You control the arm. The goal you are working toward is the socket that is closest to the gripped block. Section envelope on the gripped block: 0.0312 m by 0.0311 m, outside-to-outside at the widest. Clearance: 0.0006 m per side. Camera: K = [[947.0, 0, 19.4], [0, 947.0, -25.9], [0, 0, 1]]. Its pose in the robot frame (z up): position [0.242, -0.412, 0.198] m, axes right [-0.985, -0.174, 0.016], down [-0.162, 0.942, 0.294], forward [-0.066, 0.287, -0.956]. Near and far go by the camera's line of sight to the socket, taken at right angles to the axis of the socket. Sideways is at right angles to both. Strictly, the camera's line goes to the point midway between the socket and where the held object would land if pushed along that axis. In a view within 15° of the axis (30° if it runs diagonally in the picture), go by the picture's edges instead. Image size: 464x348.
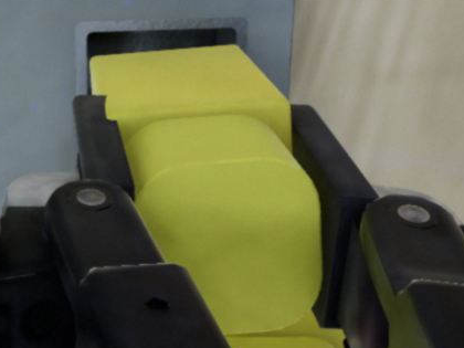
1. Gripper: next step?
Tilt the gripped block's tail end 7° away from the camera, pivoting on its leading end. Roll it 3° clockwise, as seen from its tail end. Shift the gripped block 0.6 mm toward the camera. Then guide it straight in.
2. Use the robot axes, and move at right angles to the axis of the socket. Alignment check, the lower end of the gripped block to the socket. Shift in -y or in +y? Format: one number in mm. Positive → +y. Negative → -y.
-0.5
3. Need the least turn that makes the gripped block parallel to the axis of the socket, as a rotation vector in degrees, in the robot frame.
[-7, -2, 0]
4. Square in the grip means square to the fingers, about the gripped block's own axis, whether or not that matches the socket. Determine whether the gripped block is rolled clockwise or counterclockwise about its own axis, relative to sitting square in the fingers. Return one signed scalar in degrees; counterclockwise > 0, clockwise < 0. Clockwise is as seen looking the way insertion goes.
7
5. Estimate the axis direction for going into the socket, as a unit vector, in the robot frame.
[0.00, 0.00, -1.00]
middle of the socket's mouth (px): (160,99)
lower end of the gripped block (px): (168,122)
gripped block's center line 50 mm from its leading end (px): (217,224)
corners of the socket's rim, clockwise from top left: (86,32), (236,27), (230,163), (87,167)
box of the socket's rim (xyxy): [86, 27, 236, 167]
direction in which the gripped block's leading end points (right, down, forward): [0.00, -0.17, 0.99]
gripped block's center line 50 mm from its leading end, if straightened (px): (220,261)
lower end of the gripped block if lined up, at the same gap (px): (168,119)
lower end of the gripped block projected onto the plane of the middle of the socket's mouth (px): (160,101)
